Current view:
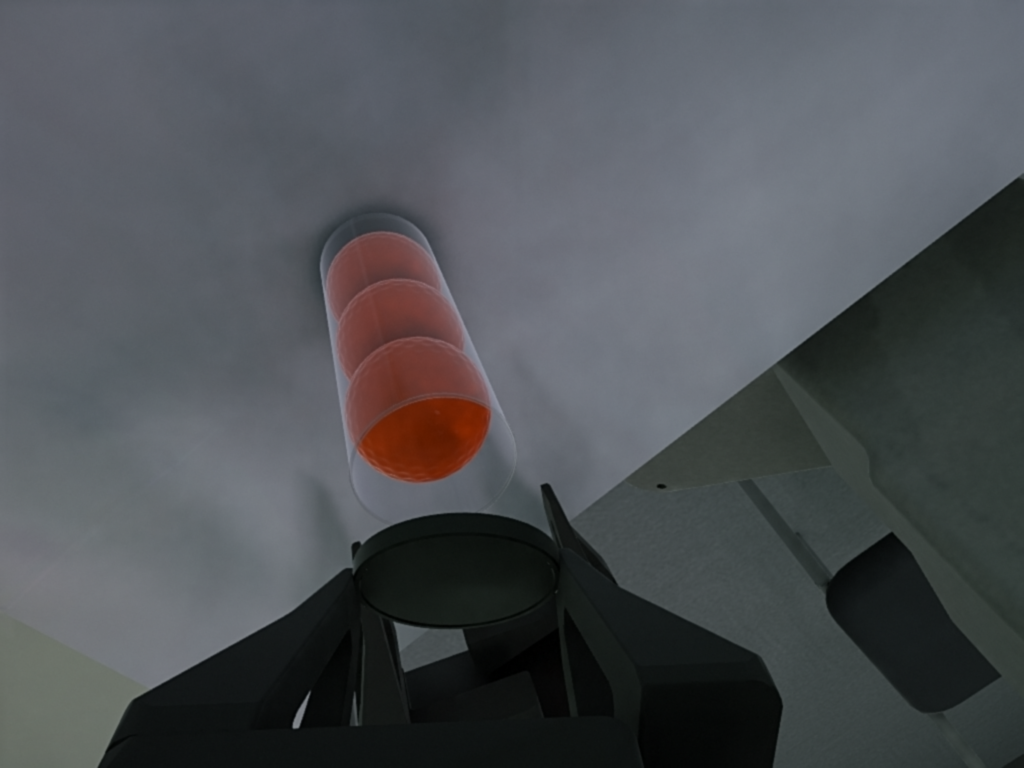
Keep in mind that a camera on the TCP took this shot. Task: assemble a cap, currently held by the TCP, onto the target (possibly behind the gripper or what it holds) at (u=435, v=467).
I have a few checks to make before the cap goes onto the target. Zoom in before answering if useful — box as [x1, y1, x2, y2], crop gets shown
[90, 318, 540, 768]
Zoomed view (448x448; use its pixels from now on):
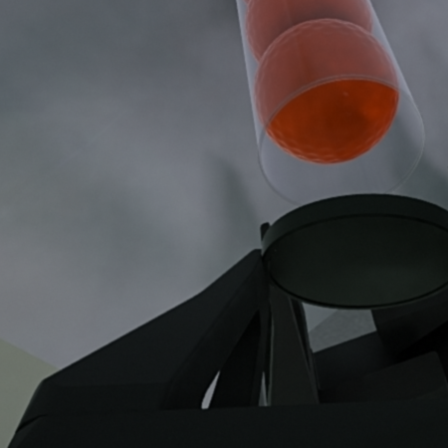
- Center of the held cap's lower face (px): (365, 247)
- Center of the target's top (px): (344, 148)
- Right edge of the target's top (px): (425, 124)
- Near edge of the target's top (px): (324, 80)
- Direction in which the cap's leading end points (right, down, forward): [-0.06, -0.77, 0.64]
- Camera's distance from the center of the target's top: 22.6 cm
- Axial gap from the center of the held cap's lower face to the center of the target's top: 40 mm
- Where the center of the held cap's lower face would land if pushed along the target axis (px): (336, 142)
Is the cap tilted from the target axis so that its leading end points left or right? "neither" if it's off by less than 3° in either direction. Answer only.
Right
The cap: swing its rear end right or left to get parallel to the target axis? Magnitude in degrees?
Right, 13°
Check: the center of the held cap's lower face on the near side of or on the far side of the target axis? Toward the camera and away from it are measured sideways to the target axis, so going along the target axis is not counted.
Near side
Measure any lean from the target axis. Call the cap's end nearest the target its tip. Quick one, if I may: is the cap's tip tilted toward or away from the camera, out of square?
Toward
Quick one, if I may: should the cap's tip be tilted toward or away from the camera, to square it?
Away
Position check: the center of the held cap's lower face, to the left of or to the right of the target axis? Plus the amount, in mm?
Left, 1 mm
